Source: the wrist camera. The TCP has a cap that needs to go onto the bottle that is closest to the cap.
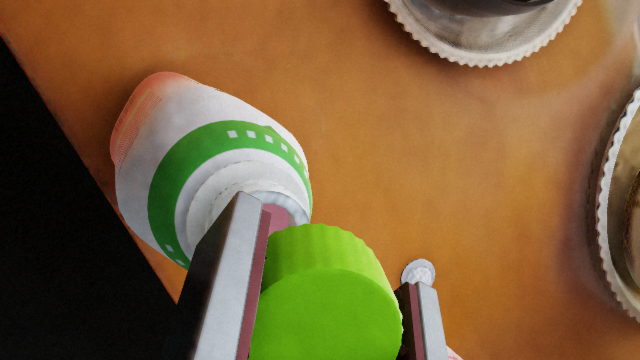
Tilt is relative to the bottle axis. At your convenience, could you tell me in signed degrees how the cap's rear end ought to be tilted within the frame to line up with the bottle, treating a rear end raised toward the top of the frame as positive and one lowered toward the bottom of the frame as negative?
+7°

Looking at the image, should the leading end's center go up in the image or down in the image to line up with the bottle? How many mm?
0.8 mm up

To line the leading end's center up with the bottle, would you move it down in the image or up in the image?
up

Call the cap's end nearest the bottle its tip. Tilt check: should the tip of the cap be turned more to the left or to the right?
left

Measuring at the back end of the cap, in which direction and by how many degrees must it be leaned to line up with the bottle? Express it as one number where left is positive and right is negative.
-11°
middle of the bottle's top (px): x=264, y=239
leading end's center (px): x=307, y=294
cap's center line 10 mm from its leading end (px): x=315, y=323
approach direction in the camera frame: [-0.35, -0.22, 0.91]
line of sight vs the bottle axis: 24 deg
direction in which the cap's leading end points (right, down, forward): [-0.16, -0.35, 0.92]
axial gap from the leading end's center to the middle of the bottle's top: 33.4 mm
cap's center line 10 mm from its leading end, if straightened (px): x=325, y=316
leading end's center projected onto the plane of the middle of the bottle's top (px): x=264, y=242
